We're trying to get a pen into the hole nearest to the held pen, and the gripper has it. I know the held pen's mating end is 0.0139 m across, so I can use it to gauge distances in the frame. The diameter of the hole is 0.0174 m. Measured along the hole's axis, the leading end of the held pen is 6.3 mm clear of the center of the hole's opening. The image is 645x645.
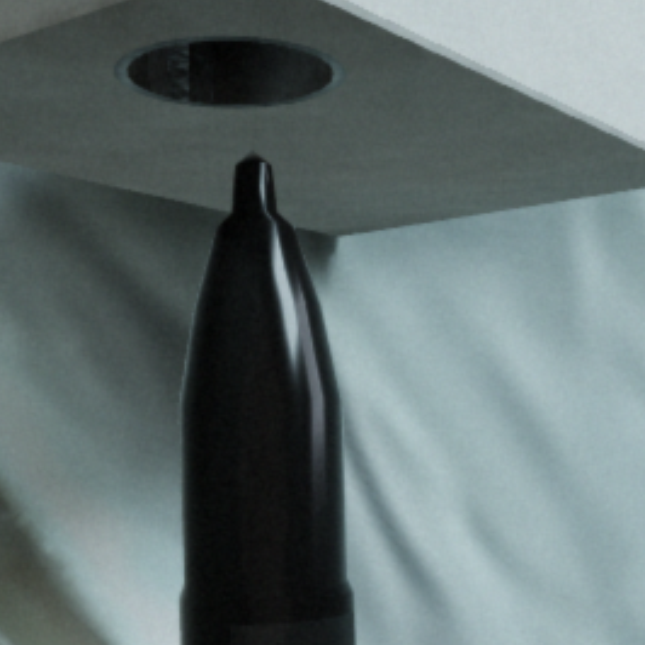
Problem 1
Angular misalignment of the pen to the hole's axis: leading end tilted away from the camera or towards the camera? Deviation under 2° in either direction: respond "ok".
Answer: ok

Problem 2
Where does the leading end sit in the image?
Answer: (252, 150)

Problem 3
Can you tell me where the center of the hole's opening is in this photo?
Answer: (231, 75)

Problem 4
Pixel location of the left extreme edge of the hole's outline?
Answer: (126, 74)

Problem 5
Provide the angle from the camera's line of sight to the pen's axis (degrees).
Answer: 76

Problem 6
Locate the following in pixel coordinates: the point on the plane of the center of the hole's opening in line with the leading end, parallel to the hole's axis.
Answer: (250, 77)
